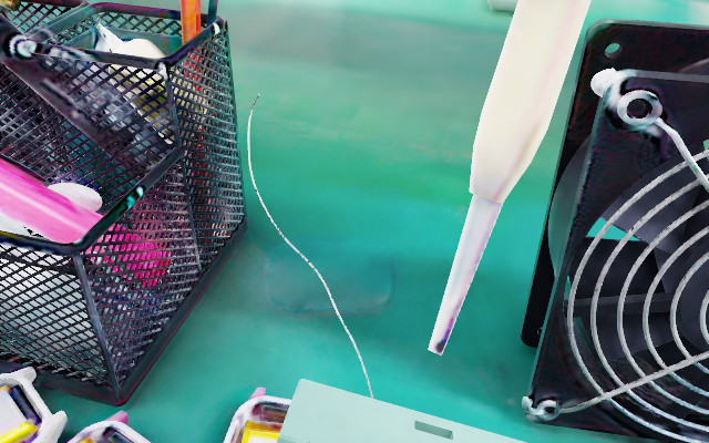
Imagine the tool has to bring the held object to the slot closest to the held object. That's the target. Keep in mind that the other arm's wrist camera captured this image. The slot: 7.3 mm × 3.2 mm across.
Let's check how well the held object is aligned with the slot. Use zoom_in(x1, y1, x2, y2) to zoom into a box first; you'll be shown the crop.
zoom_in(280, 133, 590, 443)
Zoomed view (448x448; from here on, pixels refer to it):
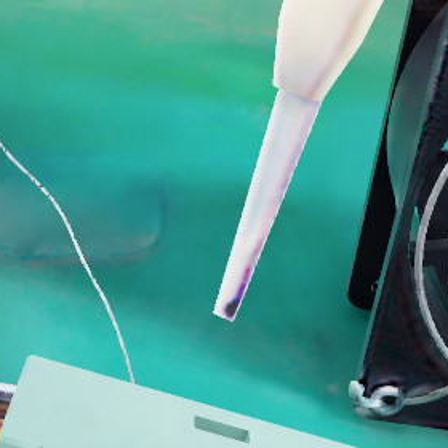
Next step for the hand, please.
Roll the held object 16° anticlockwise, as seen from its back end. Move the held object 4 mm to the right and 4 mm toward the viewer. Then guide it straight in.
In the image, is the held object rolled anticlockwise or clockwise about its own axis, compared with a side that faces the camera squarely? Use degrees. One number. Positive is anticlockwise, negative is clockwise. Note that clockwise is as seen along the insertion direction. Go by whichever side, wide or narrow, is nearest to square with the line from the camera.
-7
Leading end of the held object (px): (223, 316)
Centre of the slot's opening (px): (221, 429)
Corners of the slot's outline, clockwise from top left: (194, 415), (248, 430), (250, 444), (194, 428)
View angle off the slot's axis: 62°
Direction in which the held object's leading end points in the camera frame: [-0.27, 0.93, 0.26]
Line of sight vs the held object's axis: 67°
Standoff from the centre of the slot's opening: 13 mm
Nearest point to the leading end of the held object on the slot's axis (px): (251, 339)
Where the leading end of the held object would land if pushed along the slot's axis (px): (195, 404)
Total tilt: 2°
